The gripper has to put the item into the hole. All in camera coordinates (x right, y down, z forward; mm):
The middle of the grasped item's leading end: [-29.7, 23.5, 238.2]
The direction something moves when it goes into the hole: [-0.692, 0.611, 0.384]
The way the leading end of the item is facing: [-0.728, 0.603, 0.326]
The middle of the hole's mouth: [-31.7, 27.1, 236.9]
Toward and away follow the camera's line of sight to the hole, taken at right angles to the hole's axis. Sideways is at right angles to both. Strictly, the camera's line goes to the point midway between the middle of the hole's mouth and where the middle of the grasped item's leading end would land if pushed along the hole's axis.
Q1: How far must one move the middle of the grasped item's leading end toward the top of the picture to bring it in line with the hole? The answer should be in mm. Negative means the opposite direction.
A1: -1
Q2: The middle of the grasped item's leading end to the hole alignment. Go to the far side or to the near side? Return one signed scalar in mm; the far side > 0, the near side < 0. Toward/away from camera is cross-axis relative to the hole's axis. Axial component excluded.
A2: -3
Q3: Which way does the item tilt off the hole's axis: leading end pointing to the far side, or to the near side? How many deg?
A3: 4° to the near side
